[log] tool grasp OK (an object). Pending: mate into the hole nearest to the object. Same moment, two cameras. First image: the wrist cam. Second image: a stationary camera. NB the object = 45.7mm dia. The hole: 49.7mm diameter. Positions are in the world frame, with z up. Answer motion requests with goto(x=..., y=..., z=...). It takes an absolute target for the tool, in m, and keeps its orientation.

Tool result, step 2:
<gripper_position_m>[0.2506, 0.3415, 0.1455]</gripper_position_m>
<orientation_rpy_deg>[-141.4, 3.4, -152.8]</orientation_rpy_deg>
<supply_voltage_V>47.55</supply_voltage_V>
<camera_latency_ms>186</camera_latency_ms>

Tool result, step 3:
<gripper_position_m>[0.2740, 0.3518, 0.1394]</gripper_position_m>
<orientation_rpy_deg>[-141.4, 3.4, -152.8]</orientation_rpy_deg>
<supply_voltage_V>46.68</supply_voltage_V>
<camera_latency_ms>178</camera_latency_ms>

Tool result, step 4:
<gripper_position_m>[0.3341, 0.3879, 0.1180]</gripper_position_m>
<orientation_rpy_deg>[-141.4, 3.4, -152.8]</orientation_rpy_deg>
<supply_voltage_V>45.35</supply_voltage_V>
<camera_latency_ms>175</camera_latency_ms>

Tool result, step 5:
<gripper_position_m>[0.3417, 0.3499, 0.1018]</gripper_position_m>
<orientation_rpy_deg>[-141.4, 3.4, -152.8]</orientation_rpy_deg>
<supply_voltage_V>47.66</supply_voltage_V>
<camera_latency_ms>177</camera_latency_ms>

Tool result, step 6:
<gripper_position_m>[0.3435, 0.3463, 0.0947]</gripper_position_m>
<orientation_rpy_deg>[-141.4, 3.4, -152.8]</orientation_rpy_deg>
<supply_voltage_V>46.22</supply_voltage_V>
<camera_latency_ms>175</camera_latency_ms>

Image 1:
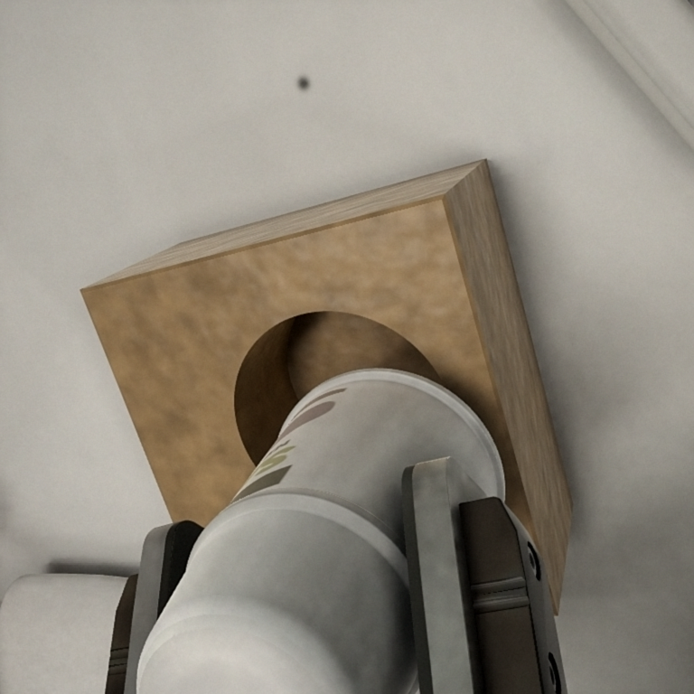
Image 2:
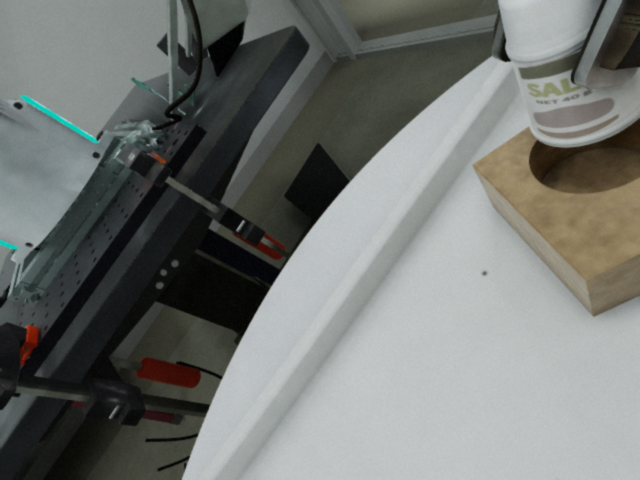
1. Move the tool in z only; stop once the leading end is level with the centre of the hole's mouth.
goto(x=0.3435, y=0.3463, z=0.0820)
